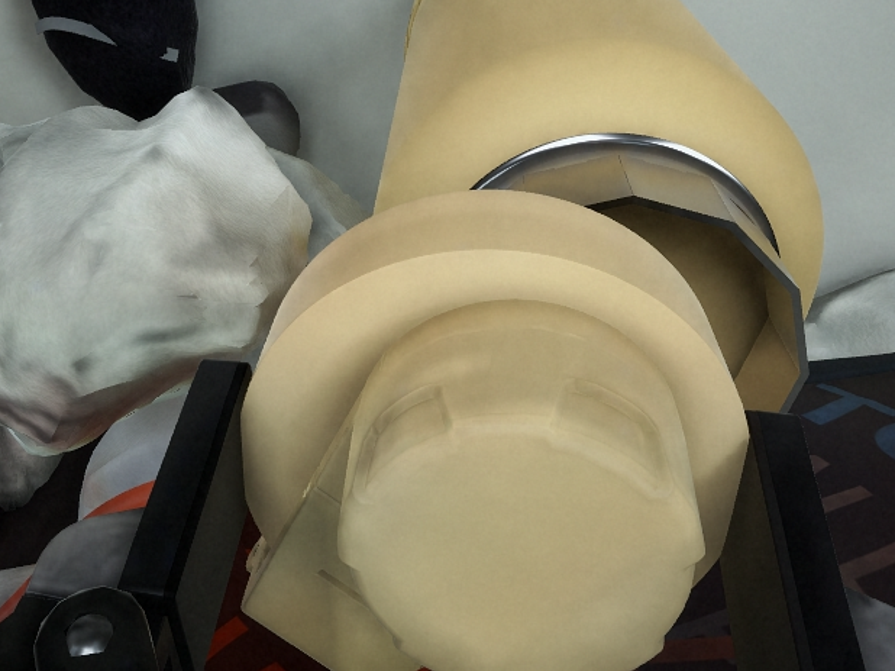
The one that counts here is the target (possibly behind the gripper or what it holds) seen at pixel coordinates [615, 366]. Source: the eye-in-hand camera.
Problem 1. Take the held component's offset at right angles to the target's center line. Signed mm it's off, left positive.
21 mm

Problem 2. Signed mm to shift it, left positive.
-21 mm

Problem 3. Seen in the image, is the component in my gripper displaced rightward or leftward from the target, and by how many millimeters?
Leftward, 21 mm

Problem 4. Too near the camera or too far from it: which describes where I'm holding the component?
Too near the camera.

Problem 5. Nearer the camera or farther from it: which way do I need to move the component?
Farther from it.
